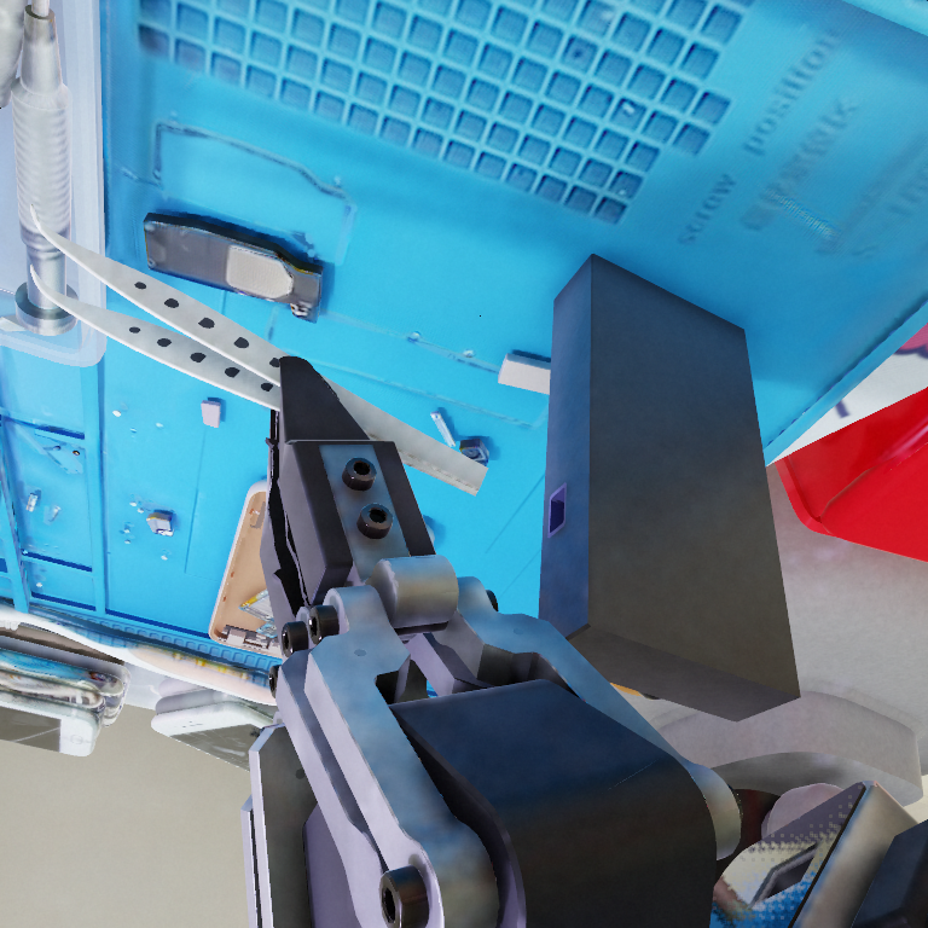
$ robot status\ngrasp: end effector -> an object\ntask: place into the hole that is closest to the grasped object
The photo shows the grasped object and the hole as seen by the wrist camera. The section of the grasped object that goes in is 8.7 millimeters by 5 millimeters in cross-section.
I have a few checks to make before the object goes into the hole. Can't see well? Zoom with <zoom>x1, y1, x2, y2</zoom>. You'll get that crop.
<zoom>350, 380, 600, 630</zoom>
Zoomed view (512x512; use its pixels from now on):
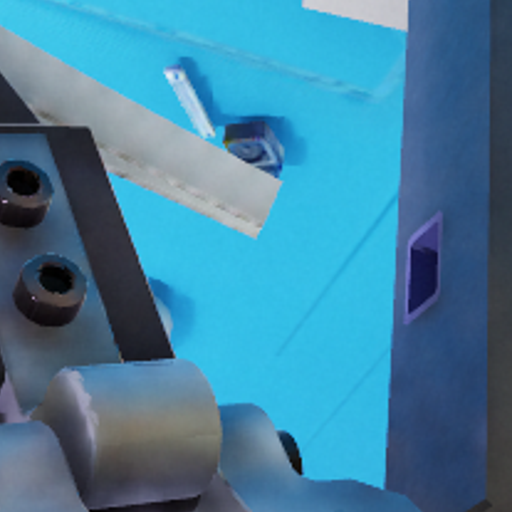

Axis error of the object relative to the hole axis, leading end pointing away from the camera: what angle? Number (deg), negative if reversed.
-17

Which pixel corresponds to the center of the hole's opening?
(423, 267)

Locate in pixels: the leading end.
(269, 210)

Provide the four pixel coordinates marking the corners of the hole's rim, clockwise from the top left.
(410, 244), (438, 219), (436, 292), (407, 316)

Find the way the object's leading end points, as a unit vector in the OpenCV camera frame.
[0.89, 0.45, 0.02]

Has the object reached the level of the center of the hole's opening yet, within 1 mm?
No

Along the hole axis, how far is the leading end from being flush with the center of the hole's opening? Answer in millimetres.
18.8 mm

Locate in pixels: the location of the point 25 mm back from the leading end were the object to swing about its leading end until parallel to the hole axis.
(47, 124)

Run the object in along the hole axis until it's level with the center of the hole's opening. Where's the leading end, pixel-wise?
(423, 269)
